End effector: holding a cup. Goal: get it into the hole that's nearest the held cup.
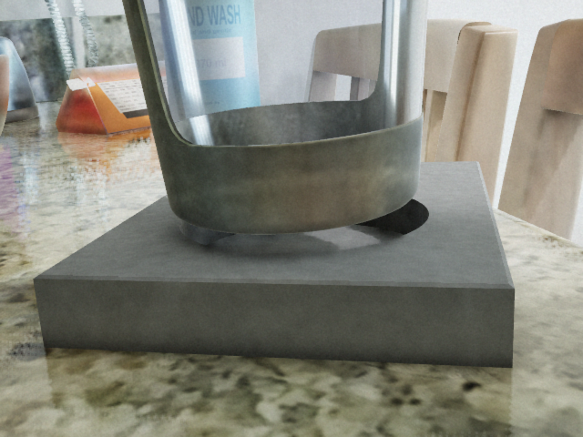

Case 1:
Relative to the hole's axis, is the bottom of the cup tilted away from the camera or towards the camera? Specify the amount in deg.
1° away
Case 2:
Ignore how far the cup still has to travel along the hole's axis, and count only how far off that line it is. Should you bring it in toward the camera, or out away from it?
Out away from it
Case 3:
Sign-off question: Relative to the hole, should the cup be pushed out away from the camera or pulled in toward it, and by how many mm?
Out away from the camera, 7 mm
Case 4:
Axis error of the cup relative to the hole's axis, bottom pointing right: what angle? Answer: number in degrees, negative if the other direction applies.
+1
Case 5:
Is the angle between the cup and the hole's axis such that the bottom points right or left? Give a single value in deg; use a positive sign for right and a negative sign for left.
+1
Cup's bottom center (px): x=294, y=199
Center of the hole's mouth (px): x=303, y=214
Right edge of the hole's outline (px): x=426, y=208
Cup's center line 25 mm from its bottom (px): x=287, y=110
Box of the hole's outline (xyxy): [180, 187, 428, 253]
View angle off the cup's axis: 75°
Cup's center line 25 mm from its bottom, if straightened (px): x=289, y=109
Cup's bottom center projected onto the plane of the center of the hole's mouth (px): x=295, y=221
